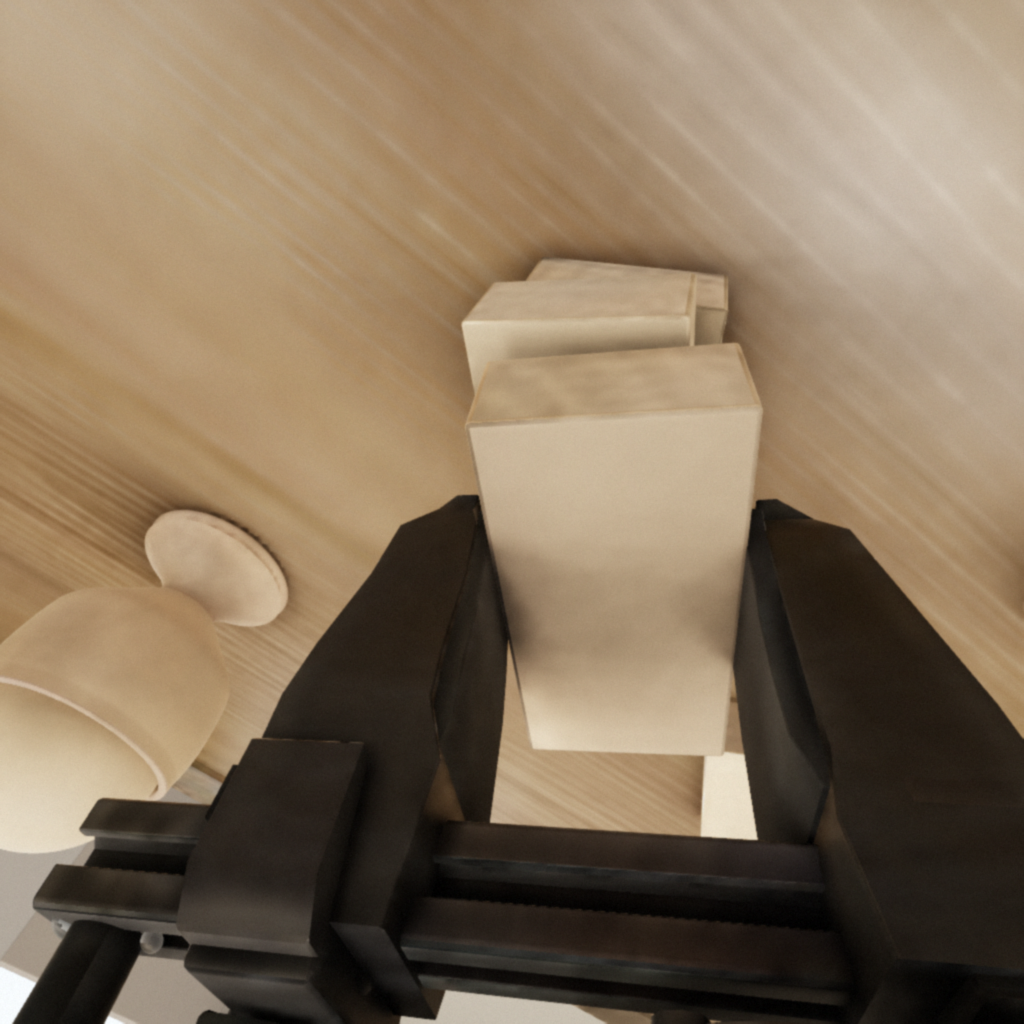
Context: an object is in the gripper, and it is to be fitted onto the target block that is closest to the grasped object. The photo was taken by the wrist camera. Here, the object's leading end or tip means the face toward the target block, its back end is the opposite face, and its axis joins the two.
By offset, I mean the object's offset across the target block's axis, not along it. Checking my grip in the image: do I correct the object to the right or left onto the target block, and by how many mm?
Left, 5.8 mm
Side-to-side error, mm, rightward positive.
5.8 mm
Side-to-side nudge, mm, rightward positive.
-5.8 mm
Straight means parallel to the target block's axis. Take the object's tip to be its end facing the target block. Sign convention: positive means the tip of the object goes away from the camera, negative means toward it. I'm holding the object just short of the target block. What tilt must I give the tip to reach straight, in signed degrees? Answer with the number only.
-2
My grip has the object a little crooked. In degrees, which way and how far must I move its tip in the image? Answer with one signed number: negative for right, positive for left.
-8°
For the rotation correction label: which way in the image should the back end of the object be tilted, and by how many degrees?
Left, 8°
